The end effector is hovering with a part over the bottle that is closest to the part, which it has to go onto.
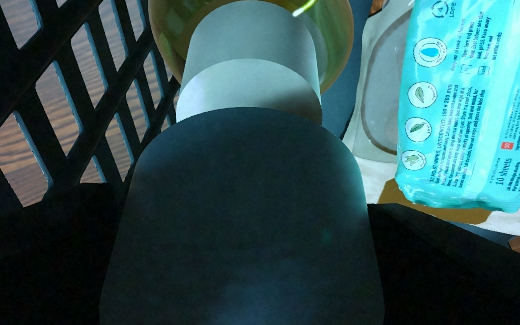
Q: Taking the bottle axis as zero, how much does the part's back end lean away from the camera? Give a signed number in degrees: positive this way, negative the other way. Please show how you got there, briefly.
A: If it were straight, the part would be seen about 48° from end-on
It's seen about 49° from end-on
Its back end leans 49 - 48 = 1° away from the camera, so its leading end points toward the camera
Answer: 1
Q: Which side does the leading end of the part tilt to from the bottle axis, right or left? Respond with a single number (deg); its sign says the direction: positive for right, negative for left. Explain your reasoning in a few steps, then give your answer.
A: Leading end at (249, 194)
10 mm back along its center line: (247, 251)
If it were straight, that would be at (247, 250)
The difference has a component of 0.3 px left
At about 7.47 px/mm, that's 0.3 / 7.47 = 0.0 mm
Its back end leans asin(0.0 / 10) = 0° that way
Answer: 0
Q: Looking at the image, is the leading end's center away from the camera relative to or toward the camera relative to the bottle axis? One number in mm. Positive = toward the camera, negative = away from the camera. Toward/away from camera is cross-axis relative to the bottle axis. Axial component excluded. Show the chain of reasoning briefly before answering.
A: Leading end at (249, 194), bottle at (250, 124)
Gap along the axis ≈ 20.4 mm
Pushed straight on, it lands at (251, 111)
Its miss has a component of 12.8 px toward the camera
Scale that way ≈ 4.18 px/mm
Offset = 12.8 / 4.18 = 3.1 mm
Answer: 3.1
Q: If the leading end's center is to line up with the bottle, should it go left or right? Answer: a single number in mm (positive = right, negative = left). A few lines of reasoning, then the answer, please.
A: Leading end at (249, 194), bottle at (250, 124)
Gap along the axis ≈ 20.4 mm
Pushed straight on, it lands at (251, 111)
Its miss has a component of 1.2 px right
Scale that way ≈ 5.37 px/mm
Offset = 1.2 / 5.37 = 0.2 mm
Answer: -0.2
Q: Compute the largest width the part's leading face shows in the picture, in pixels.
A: 229 px
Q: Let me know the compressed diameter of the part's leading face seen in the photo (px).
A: 154 px
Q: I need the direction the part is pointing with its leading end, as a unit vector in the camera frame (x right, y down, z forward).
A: [-0.03, -0.64, 0.76]
